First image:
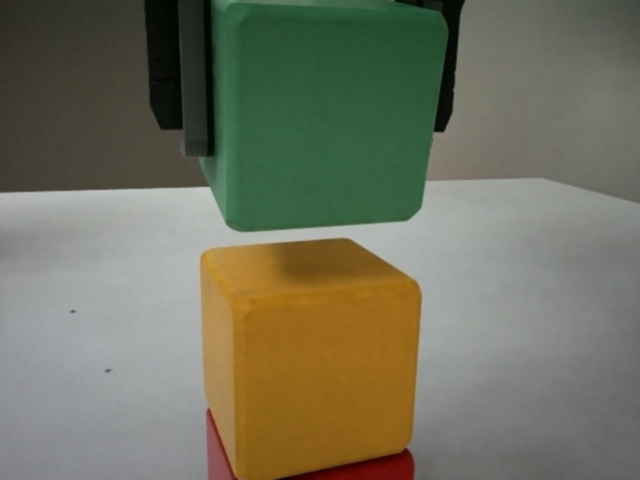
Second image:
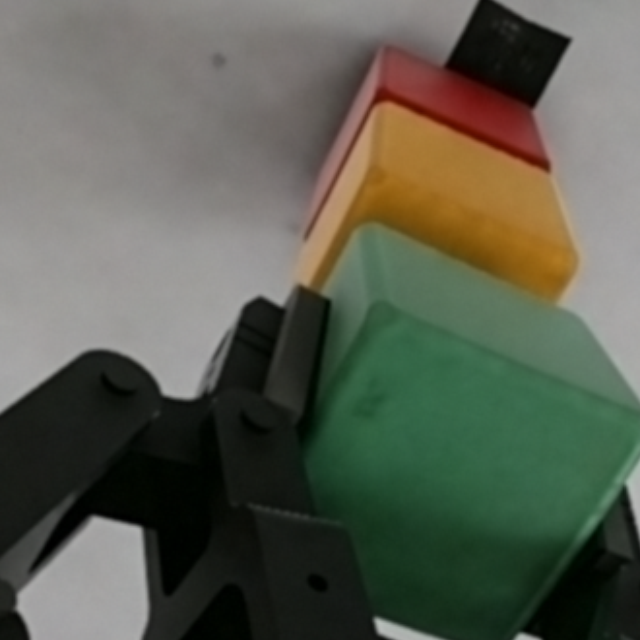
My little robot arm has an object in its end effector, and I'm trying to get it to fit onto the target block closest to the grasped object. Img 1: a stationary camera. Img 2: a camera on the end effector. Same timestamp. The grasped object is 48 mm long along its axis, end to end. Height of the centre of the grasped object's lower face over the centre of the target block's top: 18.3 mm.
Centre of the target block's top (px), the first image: (303, 263)
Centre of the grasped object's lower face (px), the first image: (301, 192)
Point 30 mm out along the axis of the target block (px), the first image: (304, 150)
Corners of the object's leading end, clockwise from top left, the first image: (198, 166), (353, 161), (421, 223), (228, 237)
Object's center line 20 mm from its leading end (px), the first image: (305, 118)
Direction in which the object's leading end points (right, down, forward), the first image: [-0.07, 0.90, 0.43]
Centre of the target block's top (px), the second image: (426, 313)
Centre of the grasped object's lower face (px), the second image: (416, 374)
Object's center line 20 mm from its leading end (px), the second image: (427, 421)
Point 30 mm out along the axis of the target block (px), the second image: (427, 396)
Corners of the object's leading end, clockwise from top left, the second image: (362, 213), (585, 316), (463, 513), (247, 424)
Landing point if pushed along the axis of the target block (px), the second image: (416, 325)
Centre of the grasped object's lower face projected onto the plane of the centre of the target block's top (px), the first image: (300, 259)
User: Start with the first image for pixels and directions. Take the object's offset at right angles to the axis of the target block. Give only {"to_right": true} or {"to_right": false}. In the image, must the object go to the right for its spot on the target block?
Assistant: {"to_right": true}
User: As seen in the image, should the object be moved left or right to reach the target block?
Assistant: Right
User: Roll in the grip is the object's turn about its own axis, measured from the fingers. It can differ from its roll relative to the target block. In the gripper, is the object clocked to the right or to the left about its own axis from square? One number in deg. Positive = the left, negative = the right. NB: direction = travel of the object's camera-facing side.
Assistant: -2.3
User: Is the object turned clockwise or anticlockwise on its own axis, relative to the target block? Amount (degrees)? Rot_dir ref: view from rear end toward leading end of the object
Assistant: Clockwise, 2.1°
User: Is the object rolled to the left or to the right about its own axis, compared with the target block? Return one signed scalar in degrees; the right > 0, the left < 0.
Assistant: -2.1
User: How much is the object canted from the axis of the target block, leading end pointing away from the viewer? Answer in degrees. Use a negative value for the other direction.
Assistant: +10.4
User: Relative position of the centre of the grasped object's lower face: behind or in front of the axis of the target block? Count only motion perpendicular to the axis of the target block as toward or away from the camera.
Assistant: Behind
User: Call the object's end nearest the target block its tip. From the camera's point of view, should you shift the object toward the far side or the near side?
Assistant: The near side
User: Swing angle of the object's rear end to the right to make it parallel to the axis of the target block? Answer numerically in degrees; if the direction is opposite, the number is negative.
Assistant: -2.5
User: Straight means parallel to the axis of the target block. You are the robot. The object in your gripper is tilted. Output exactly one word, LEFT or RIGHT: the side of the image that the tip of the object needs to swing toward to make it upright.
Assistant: RIGHT
